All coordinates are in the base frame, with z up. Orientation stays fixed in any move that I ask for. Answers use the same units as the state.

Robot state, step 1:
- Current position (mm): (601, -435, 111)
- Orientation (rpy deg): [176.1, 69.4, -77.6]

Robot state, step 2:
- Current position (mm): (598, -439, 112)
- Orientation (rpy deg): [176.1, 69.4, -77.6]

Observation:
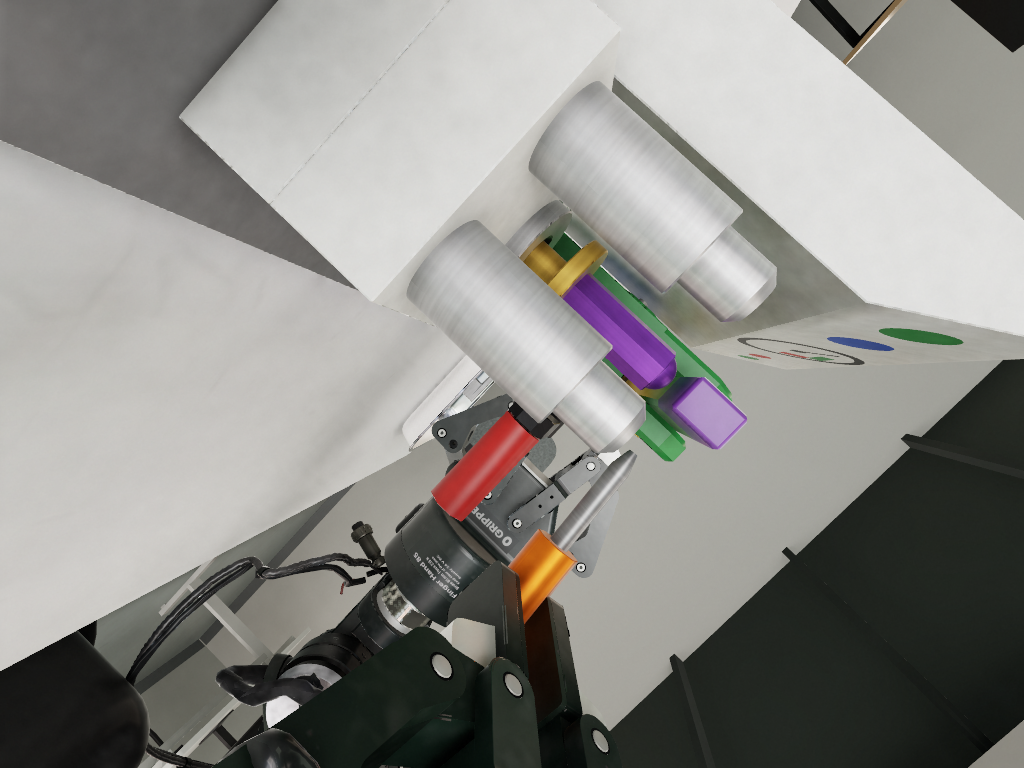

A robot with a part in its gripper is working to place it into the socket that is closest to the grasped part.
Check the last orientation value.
[176.1, 69.4, -77.6]
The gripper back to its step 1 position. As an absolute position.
(601, -435, 111)
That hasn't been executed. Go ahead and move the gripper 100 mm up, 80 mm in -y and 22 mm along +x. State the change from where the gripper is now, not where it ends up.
(22, -80, 100)
